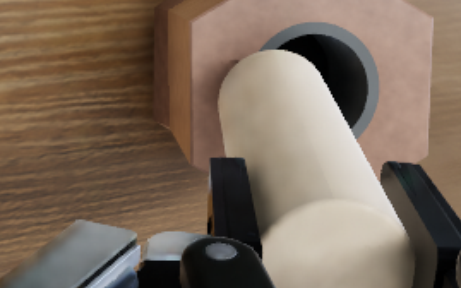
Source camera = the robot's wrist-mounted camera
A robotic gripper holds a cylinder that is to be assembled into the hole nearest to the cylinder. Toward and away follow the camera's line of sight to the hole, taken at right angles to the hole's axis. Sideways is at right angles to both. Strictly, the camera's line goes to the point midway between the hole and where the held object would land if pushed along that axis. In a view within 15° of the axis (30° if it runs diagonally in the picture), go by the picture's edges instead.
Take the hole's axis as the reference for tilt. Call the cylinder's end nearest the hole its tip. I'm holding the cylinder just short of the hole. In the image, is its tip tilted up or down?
Up
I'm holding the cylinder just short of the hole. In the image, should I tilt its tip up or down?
Down
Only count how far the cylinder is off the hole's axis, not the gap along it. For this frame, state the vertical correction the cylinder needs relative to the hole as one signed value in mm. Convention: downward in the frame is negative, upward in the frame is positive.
+8.0 mm
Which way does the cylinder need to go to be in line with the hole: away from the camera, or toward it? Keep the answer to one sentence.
It needs to go away from the camera.
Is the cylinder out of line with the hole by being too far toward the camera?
Yes
